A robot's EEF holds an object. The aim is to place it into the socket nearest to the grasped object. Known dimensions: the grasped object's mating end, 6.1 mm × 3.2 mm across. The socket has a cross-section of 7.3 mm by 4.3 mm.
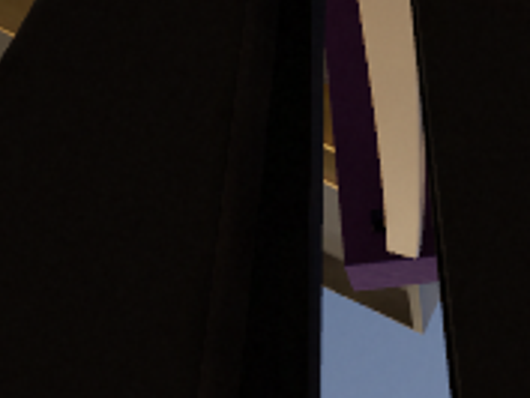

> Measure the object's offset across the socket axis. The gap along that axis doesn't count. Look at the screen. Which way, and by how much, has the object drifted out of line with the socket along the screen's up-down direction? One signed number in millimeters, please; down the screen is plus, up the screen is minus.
+5 mm
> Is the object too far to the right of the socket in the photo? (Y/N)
Y
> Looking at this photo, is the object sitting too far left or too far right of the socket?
It's sitting too far right.
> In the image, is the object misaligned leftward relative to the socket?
No
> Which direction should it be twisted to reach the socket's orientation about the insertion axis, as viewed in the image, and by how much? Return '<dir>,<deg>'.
counterclockwise,20.7
